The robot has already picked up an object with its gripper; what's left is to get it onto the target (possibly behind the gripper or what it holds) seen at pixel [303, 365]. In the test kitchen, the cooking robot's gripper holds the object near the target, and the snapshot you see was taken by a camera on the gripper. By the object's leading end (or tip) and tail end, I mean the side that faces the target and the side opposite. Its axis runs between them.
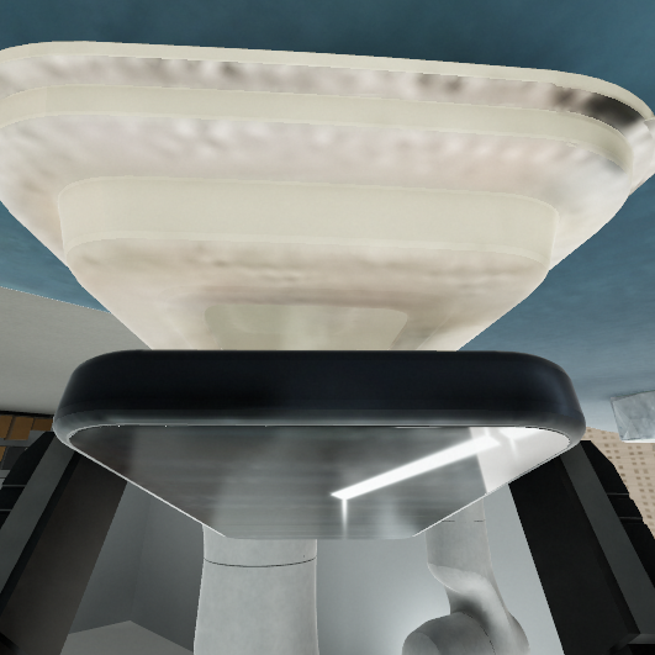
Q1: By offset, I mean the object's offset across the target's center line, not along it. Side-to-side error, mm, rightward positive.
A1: 6.2 mm
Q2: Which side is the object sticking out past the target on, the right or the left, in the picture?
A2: right
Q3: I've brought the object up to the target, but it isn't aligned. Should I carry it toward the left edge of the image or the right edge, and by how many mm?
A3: The left edge, 6.2 mm
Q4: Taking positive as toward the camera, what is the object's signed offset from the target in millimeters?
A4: -4.2 mm
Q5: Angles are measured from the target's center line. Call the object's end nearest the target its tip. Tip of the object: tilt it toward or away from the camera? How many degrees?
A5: Toward, 11°
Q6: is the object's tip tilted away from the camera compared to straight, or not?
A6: yes
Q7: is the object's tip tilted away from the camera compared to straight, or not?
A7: yes
